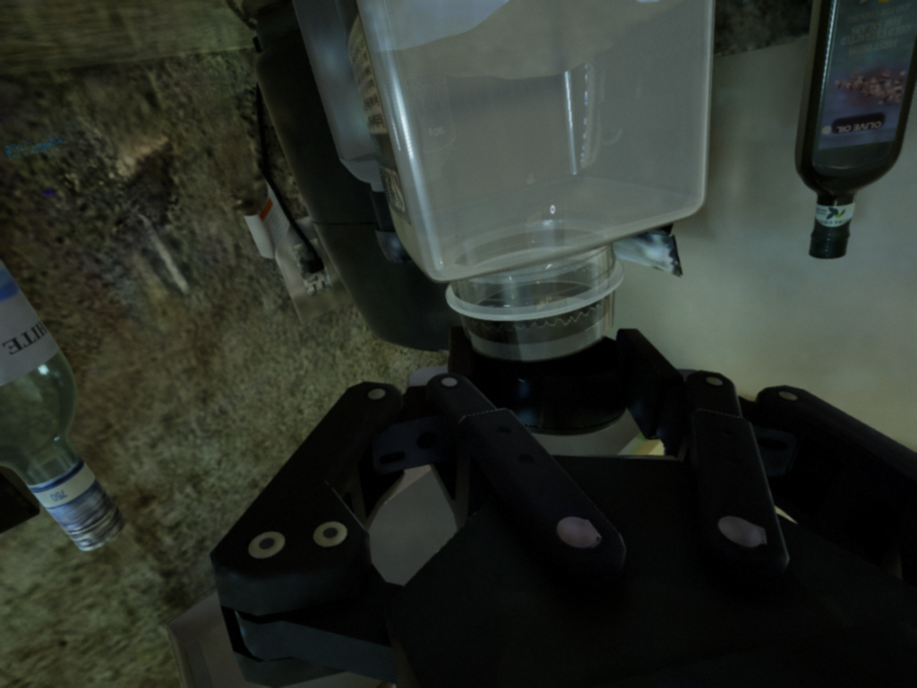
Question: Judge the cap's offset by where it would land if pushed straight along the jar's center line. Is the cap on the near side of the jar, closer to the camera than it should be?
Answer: Yes
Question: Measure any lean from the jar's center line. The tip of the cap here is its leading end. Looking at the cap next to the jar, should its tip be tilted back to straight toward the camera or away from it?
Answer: Its tip should be tilted back toward the camera.
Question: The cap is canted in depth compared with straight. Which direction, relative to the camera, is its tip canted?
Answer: Away from the camera
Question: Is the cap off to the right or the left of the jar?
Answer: It's off to the right.
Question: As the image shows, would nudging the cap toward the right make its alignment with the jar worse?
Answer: Yes
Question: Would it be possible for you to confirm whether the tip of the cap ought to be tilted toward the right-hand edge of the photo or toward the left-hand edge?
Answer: It ought to be tilted toward the left-hand edge.
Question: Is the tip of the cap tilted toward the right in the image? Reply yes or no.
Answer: yes
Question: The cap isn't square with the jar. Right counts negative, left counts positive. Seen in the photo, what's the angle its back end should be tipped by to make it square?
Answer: -12°
